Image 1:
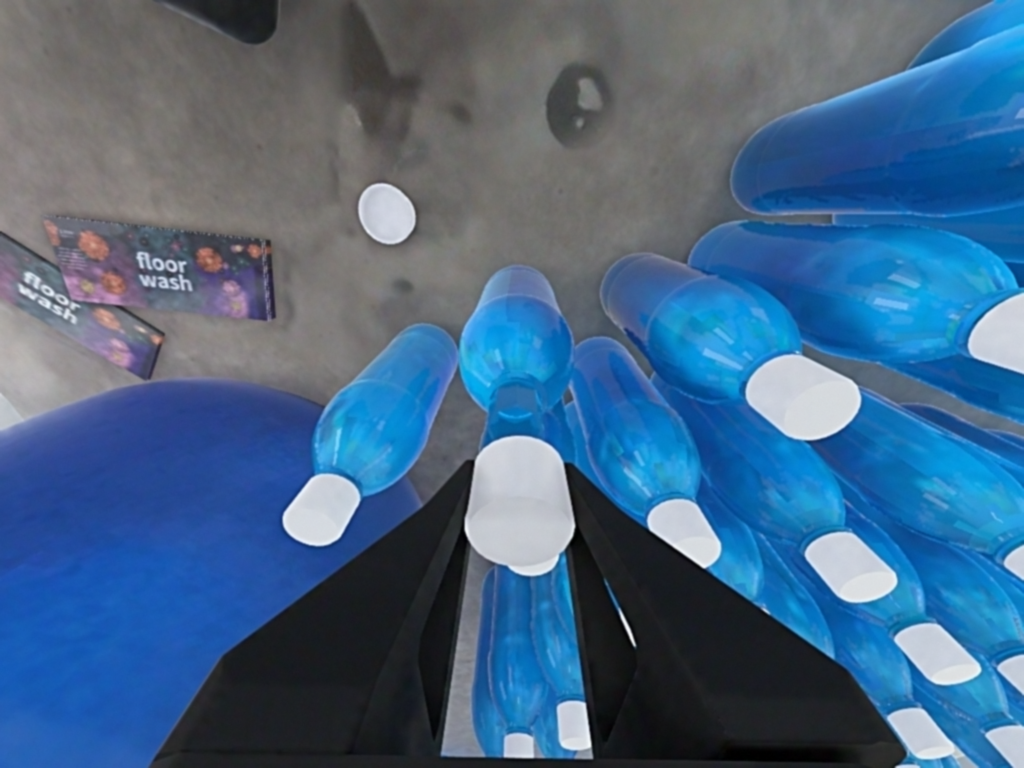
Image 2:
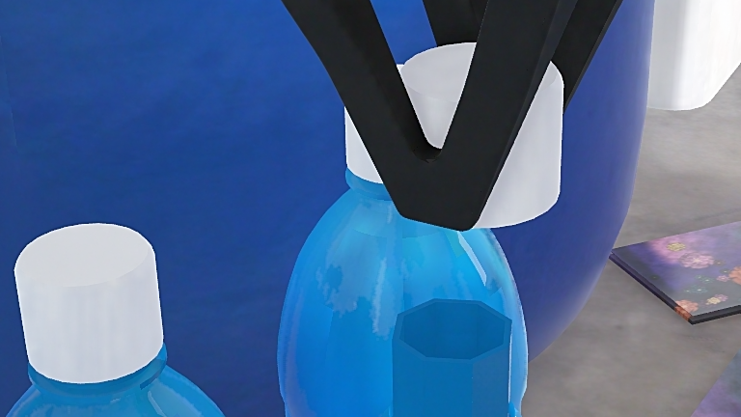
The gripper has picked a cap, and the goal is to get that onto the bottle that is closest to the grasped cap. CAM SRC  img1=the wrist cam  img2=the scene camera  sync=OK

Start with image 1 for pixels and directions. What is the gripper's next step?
Move the cap 1.7 mm to the left and 5.7 mm further from the camera. Then slide it straight on.
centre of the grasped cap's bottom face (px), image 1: [518, 472]
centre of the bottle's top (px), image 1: [515, 428]
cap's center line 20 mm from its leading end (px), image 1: [519, 521]
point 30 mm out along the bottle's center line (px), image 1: [513, 477]
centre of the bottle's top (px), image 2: [452, 329]
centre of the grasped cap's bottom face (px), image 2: [477, 188]
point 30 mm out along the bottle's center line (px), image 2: [453, 198]
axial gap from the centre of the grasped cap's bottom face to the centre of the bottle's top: 34.1 mm
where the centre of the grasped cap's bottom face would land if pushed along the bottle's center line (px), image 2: [475, 340]
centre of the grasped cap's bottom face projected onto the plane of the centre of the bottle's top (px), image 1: [519, 417]
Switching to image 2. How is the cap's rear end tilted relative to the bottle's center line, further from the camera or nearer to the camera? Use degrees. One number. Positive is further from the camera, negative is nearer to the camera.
-1
